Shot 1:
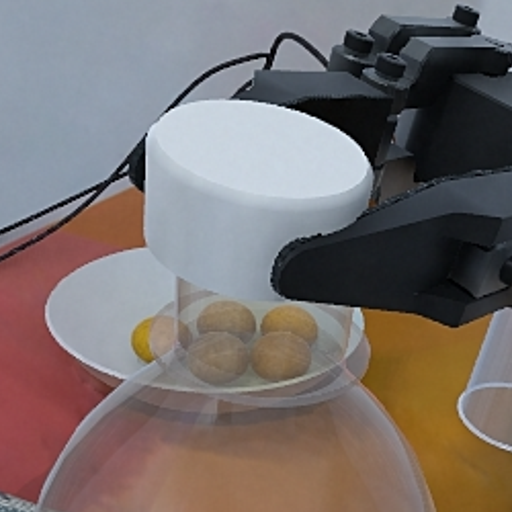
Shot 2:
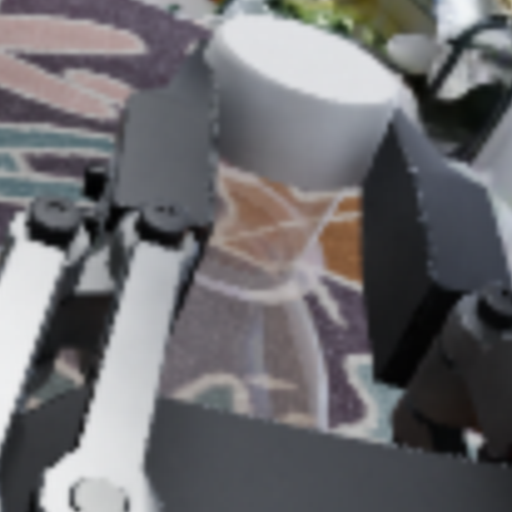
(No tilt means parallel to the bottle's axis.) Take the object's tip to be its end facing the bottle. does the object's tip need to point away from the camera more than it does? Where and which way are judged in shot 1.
no
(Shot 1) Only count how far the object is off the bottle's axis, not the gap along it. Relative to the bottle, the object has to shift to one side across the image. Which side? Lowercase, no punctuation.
right
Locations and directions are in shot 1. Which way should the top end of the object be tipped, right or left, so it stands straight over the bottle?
It should be tipped left.
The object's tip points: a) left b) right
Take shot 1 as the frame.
a
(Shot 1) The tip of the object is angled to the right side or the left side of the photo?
It is angled to the left side.
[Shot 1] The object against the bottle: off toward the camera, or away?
toward the camera
